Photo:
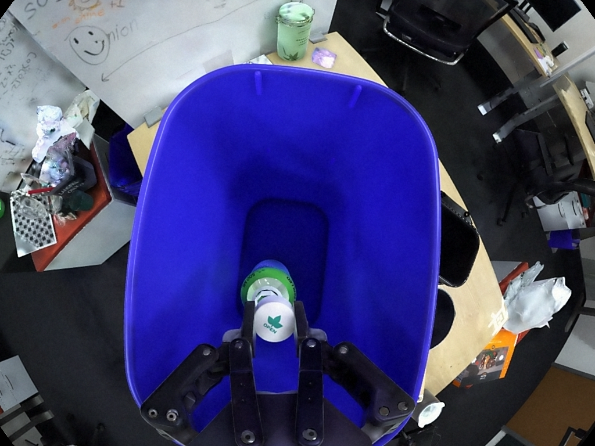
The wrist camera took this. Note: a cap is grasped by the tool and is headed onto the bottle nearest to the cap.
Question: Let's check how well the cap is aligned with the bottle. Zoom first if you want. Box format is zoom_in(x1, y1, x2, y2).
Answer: zoom_in(230, 260, 330, 360)
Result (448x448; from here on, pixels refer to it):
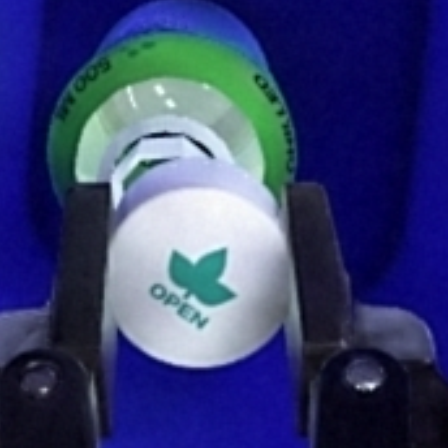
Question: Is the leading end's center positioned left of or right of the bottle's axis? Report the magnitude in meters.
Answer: 0.0072 m right
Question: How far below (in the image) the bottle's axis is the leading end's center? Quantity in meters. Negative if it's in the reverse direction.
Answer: -0.0054
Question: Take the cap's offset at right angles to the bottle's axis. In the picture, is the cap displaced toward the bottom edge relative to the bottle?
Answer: No
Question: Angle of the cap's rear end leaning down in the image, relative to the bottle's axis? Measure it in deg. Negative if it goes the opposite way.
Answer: 1.1
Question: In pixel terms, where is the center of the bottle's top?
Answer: [164, 204]
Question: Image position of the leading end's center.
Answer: [197, 241]
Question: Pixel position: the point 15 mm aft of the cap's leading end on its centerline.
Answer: [198, 268]
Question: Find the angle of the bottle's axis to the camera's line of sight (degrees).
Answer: 14.0
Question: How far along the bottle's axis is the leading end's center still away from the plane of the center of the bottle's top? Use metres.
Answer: Unclear when looking along the axis: roughly 0.0420 to 0.0670 m. A look from the side would help.
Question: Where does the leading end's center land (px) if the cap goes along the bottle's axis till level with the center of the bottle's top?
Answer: [198, 180]
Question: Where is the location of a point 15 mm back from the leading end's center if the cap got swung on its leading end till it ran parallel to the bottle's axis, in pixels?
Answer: [197, 267]
